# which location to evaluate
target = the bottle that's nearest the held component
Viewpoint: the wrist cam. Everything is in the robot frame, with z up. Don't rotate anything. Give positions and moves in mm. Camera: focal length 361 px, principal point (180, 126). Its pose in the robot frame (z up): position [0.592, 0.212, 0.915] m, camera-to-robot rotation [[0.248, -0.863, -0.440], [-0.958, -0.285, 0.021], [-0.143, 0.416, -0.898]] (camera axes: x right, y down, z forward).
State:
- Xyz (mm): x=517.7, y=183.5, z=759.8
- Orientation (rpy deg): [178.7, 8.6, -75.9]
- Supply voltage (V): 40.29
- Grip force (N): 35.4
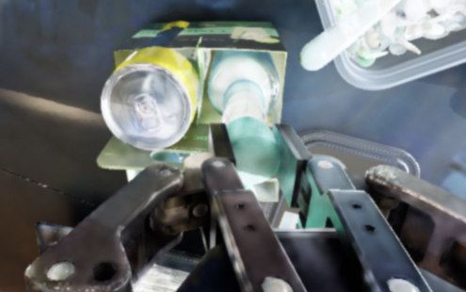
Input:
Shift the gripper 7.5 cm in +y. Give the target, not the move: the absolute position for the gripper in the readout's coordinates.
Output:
x=517.7, y=258.5, z=759.8
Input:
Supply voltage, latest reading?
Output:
40.29 V
